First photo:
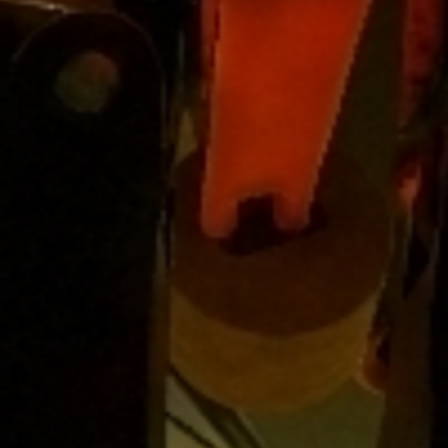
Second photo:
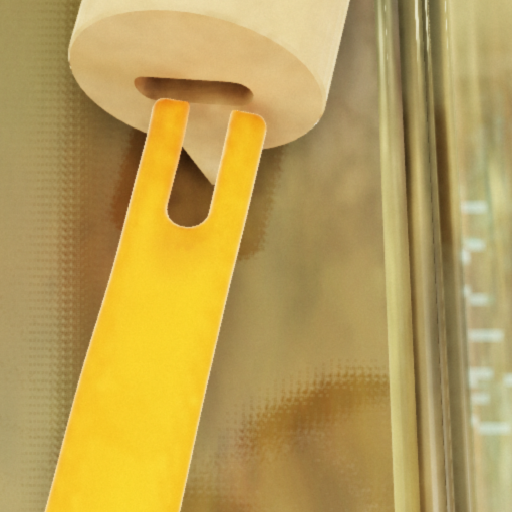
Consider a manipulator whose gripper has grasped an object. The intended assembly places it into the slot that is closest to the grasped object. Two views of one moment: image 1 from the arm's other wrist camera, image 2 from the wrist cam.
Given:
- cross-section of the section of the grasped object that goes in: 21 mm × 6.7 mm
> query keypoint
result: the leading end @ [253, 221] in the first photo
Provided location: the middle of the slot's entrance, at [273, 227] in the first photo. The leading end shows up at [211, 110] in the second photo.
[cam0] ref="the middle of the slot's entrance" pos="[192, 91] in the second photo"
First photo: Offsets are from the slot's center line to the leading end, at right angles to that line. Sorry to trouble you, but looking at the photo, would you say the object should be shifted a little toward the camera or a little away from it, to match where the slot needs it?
away

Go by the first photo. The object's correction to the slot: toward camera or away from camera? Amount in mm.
Away from camera, 1 mm.

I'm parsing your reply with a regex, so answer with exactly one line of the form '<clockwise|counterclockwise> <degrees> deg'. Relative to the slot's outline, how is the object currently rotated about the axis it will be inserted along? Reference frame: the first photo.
clockwise 13.6 deg

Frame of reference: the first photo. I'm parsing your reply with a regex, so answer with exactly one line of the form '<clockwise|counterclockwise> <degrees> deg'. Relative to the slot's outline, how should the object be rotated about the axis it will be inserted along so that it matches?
counterclockwise 13.6 deg

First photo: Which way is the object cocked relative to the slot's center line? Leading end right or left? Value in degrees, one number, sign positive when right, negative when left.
-1.4

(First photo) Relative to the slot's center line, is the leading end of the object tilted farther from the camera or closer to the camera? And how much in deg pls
9.4° farther

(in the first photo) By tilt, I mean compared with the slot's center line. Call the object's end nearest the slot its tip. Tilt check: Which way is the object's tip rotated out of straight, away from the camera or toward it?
The tip is rotated 9.4° away from the camera.
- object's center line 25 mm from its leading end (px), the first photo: [260, 180]
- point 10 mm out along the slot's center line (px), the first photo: [276, 204]
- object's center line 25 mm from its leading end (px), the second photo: [181, 231]
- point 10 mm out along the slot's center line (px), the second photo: [179, 142]
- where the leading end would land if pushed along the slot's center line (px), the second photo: [214, 97]
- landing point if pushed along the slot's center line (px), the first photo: [252, 227]
